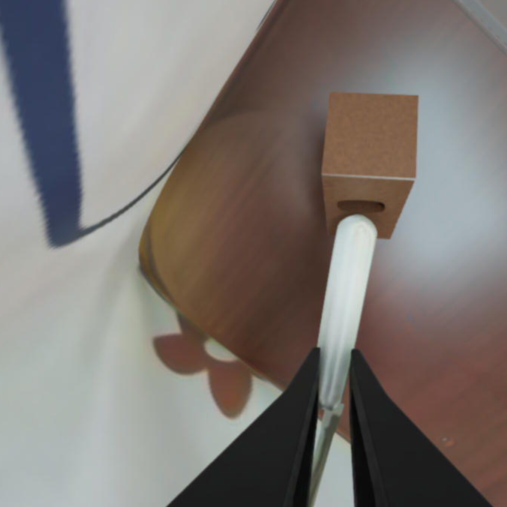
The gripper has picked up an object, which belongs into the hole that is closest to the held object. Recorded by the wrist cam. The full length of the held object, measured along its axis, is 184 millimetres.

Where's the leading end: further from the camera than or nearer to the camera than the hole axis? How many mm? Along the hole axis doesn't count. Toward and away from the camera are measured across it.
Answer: Further, 2.7 mm

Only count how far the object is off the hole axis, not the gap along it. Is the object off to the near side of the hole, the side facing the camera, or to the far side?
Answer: far

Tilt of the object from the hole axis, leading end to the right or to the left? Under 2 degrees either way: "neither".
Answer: Right

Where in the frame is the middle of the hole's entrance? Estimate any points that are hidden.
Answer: (360, 206)

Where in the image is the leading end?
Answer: (360, 216)

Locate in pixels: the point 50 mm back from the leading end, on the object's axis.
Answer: (337, 329)

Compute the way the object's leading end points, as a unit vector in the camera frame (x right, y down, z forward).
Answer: [0.20, -0.96, 0.21]

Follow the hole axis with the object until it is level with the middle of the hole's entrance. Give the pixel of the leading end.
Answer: (360, 209)
